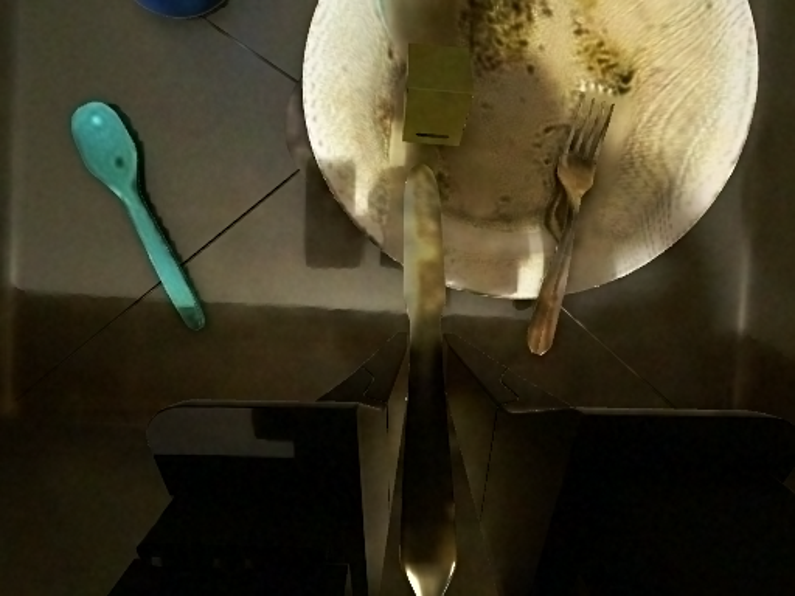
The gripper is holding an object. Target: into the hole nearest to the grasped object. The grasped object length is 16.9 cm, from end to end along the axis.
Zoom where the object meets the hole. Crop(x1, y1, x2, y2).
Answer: crop(320, 80, 510, 270)
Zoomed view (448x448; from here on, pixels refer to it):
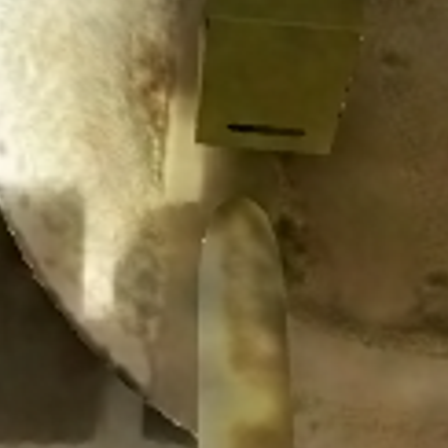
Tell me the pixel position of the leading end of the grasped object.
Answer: [239, 197]
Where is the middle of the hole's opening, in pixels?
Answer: [266, 130]
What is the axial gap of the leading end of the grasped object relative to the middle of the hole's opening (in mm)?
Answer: 24 mm
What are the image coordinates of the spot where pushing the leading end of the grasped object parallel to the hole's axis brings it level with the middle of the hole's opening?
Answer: [239, 125]
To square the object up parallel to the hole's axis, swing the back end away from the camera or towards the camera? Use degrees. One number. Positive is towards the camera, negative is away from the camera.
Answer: 0
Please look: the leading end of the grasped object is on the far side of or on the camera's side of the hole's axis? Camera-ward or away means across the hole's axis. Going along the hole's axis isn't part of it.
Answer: camera's side
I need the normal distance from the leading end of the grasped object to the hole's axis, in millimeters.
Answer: 7 mm
